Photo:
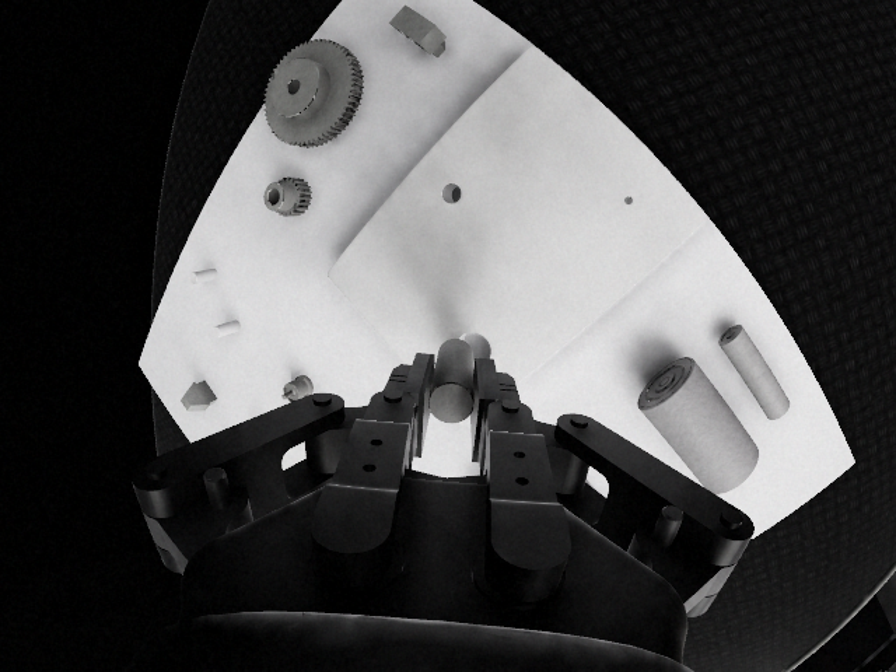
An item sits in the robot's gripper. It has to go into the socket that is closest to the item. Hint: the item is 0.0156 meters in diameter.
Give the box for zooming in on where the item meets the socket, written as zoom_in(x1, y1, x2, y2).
zoom_in(330, 270, 500, 440)
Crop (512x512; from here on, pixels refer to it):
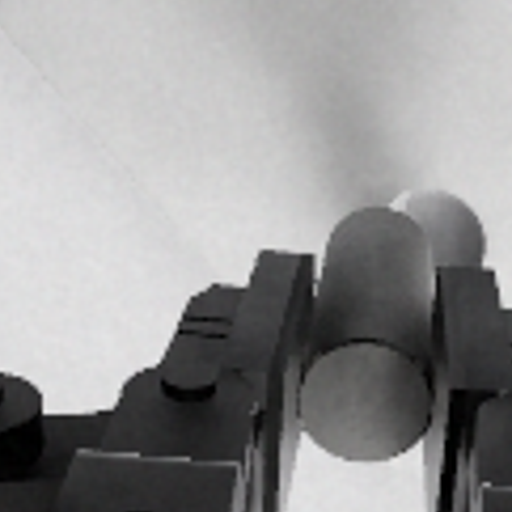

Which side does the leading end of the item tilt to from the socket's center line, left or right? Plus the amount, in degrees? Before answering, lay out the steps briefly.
Leading end at [378, 256]
30 mm back along its center line: [370, 337]
If it were straight, that would be at [303, 326]
The difference has a component of 64.5 px right
At about 7.59 px/mm, that's 64.5 / 7.59 = 8.5 mm
Its rear end leans asin(8.5 / 30) = 16° that way, so its leading end points left
=> Left, 16 degrees

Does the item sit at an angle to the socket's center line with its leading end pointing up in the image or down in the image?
Up

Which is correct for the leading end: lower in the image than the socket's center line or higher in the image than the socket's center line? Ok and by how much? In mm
Higher, 0.5 mm

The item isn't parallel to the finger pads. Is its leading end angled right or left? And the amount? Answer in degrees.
0 degrees
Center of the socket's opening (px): [431, 242]
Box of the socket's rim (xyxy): [379, 188, 484, 294]
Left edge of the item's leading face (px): [325, 256]
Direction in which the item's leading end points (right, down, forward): [0.05, -0.29, 0.96]
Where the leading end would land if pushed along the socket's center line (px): [400, 235]
